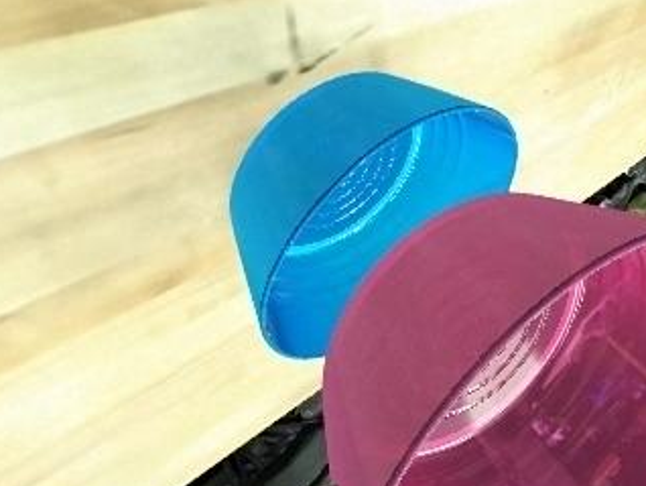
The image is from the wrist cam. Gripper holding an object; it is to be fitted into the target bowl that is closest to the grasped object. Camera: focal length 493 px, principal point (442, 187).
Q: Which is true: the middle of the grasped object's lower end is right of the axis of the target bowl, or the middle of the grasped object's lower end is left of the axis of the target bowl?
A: Left

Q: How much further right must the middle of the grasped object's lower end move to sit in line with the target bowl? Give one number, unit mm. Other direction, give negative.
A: 5.4

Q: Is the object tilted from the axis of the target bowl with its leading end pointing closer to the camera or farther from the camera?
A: Farther

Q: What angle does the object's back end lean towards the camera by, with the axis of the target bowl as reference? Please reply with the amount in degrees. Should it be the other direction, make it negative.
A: 22.4

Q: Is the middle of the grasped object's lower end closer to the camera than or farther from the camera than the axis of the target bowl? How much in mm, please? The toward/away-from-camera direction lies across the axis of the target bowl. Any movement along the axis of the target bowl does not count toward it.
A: Closer, 15.5 mm

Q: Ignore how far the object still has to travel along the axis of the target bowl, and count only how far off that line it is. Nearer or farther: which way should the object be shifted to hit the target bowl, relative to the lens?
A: Farther
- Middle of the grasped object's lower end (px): (468, 330)
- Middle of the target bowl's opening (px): (407, 243)
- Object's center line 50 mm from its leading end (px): (592, 460)
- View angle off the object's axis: 53.3 deg
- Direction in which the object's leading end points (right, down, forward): [-0.53, -0.38, 0.76]
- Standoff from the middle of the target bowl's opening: 43.9 mm
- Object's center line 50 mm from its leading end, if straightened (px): (599, 470)
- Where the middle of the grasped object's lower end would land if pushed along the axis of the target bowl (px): (382, 239)
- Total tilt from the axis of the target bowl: 22.4 deg
